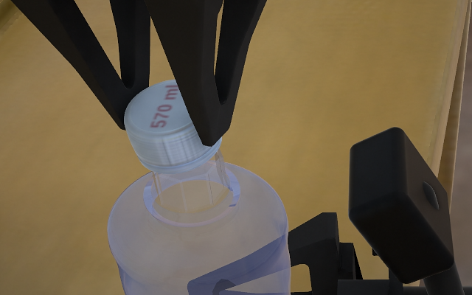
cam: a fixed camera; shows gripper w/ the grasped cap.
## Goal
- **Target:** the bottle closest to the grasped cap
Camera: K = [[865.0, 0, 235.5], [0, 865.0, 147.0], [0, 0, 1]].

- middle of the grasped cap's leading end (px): (179,144)
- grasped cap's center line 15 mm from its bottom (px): (170,113)
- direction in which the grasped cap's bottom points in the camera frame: [0.19, 0.73, 0.66]
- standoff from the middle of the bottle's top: 0.4 cm
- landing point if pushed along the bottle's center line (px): (181,153)
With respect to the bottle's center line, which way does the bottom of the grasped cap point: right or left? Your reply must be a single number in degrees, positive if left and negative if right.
-5.5
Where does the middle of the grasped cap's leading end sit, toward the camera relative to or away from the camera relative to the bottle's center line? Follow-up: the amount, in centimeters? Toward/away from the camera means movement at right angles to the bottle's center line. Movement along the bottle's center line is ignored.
away, 0.3 cm
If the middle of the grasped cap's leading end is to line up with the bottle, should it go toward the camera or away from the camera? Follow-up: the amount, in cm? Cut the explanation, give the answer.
toward, 0.3 cm
